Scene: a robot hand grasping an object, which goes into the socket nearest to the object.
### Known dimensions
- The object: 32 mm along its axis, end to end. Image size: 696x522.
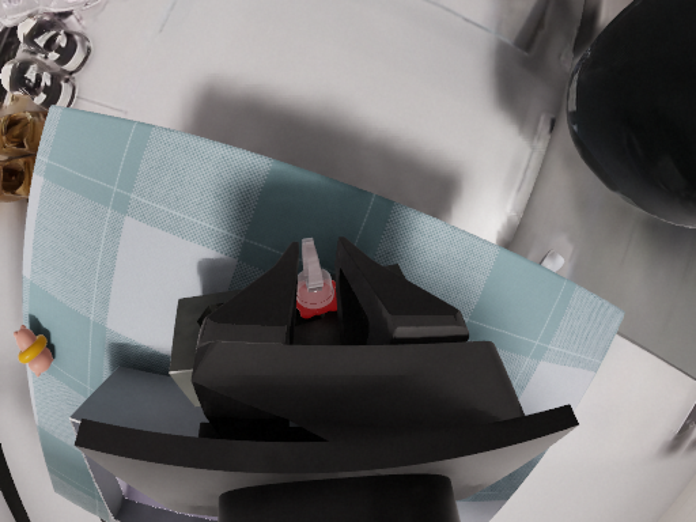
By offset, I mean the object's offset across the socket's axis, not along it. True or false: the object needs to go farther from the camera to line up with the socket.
False
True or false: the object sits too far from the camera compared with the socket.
True
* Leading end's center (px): (316, 299)
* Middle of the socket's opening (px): (299, 305)
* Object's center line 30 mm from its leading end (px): (310, 247)
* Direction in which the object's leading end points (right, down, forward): [0.01, 0.75, 0.66]
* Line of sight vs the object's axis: 43°
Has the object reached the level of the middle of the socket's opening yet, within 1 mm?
Yes
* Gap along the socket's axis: 0.7 mm
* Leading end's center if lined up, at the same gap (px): (299, 304)
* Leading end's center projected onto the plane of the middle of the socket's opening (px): (316, 300)
